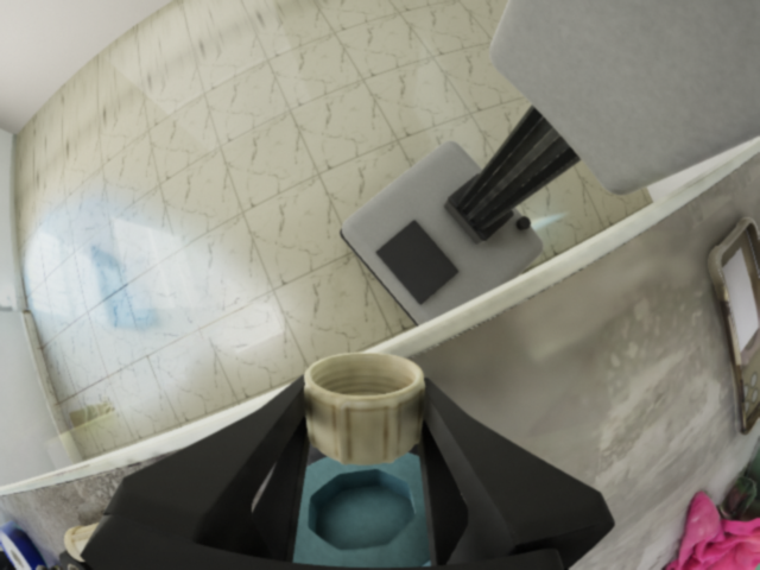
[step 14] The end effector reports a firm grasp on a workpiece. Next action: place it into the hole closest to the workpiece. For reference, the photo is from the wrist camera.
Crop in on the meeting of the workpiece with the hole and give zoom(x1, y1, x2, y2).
zoom(250, 260, 560, 570)
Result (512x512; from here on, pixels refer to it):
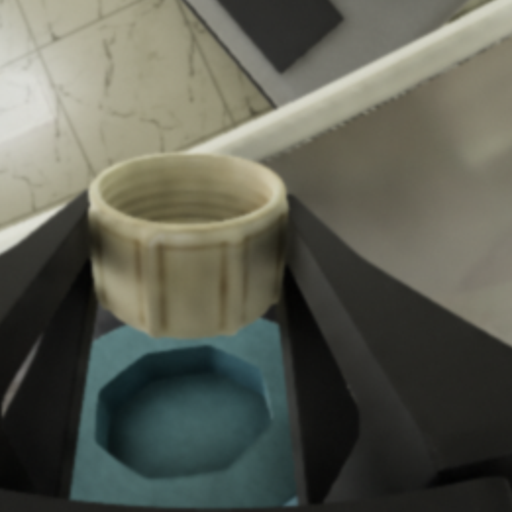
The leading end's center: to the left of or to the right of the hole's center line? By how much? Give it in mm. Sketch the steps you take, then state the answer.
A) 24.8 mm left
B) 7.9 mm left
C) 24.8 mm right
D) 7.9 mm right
Leading end at x=188, y=291, hole at x=181, y=406
Gap along the axis ≈ 31.6 mm
Pushed straight in, it lands at x=210, y=386
Its miss has a component of 33.6 px right
Scale that way ≈ 4.23 px/mm
Offset = 33.6 / 4.23 = 7.9 mm
Answer: D
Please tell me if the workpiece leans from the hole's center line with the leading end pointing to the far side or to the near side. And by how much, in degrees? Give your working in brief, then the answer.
If it were straight, the workpiece would be seen about 51° from end-on
It's seen about 56° from end-on
Its back end leans 56 - 51 = 5° to the far side, so its leading end points to the near side
Answer: 5° to the near side
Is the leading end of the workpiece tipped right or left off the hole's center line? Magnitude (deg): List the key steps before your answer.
Leading end at x=188, y=291
20 mm back along its center line: x=187, y=207
If it were straight, that would be at x=172, y=212
The difference has a component of 16.5 px right
At about 5.14 px/mm, that's 16.5 / 5.14 = 3.2 mm
Its back end leans asin(3.2 / 20) = 9° that way, so its leading end points left
Answer: 9° left
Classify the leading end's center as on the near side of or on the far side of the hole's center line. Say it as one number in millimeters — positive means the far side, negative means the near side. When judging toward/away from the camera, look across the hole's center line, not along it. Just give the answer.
4.6
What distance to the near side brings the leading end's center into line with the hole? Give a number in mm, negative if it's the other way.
4.6
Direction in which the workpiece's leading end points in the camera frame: [0.00, 0.99, 0.15]
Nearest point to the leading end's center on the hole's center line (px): x=154, y=312
